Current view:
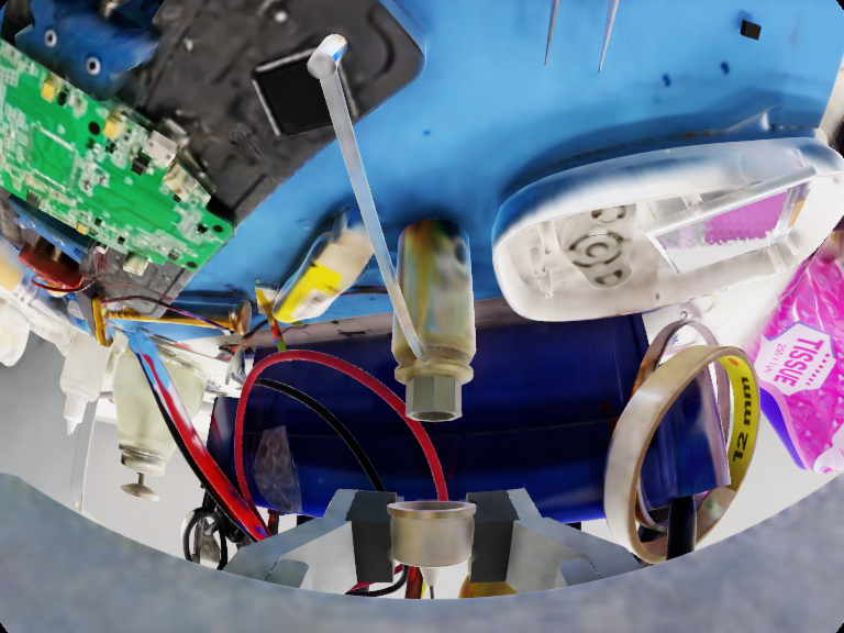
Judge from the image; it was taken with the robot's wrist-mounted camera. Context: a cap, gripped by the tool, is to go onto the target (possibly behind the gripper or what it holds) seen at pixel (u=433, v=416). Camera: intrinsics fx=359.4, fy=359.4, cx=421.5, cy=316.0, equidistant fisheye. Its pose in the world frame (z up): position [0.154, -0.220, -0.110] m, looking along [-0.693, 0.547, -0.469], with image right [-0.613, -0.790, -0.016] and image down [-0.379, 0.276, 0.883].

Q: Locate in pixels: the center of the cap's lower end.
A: (431, 505)
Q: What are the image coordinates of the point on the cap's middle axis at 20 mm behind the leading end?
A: (431, 587)
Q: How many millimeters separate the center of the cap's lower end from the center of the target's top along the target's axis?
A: 21.8 mm
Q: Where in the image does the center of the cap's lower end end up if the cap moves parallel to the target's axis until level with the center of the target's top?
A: (432, 413)
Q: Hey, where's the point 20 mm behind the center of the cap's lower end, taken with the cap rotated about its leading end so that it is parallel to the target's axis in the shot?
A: (430, 589)
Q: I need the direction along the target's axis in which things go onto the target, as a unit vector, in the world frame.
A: [0.00, 0.00, -1.00]
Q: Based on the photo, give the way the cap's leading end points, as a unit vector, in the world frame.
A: [0.08, -0.04, -1.00]
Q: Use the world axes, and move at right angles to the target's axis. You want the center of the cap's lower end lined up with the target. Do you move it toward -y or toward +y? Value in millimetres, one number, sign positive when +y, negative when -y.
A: 2.1
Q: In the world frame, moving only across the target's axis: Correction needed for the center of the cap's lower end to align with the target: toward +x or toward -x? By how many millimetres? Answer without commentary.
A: -x, 3.2 mm
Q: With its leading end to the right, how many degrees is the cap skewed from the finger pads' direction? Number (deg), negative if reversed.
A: -0.1
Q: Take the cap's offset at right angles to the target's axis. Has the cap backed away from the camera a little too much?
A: No
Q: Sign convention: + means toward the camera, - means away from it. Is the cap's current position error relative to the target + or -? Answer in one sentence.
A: The error is +.
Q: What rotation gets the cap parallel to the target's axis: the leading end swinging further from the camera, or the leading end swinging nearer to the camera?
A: further
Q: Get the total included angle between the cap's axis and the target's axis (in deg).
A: 5.1 deg
